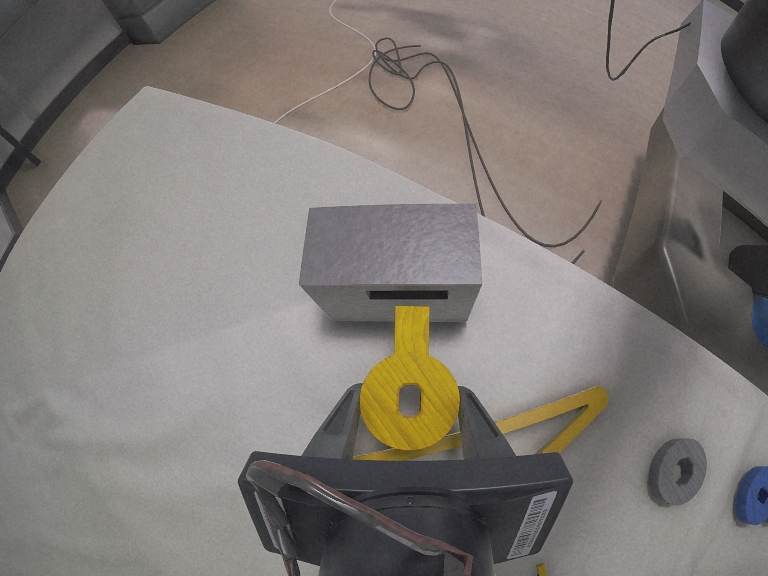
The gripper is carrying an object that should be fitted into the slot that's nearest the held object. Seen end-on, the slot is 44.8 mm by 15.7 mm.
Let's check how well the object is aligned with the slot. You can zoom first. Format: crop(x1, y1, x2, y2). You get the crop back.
crop(290, 220, 580, 510)
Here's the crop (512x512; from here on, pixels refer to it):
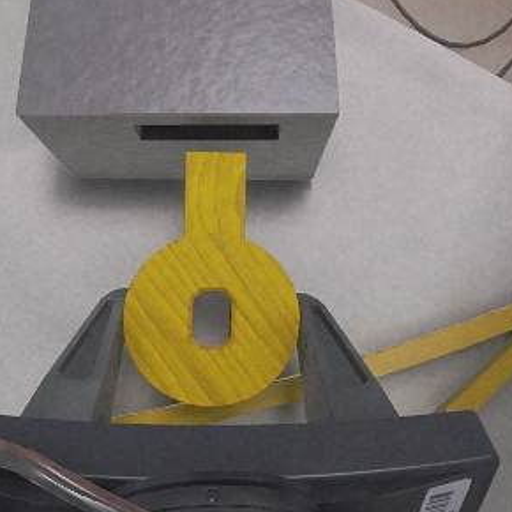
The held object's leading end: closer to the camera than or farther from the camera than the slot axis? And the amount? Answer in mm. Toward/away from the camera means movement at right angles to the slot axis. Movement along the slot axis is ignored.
Farther, 0.8 mm
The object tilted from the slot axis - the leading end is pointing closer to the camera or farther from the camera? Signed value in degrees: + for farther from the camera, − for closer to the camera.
-6.9
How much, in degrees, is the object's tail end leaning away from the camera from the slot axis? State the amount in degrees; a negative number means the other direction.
+6.9
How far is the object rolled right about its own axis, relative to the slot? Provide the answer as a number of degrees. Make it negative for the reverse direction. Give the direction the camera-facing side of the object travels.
+3.3
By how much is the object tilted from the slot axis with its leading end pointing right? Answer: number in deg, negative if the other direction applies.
+0.4
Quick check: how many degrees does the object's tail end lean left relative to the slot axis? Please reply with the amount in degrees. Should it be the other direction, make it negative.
+0.4
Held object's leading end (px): (215, 156)
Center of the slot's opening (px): (207, 132)
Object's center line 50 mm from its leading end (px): (211, 318)
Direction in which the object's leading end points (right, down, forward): [0.04, -0.97, 0.22]
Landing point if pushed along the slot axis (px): (216, 133)
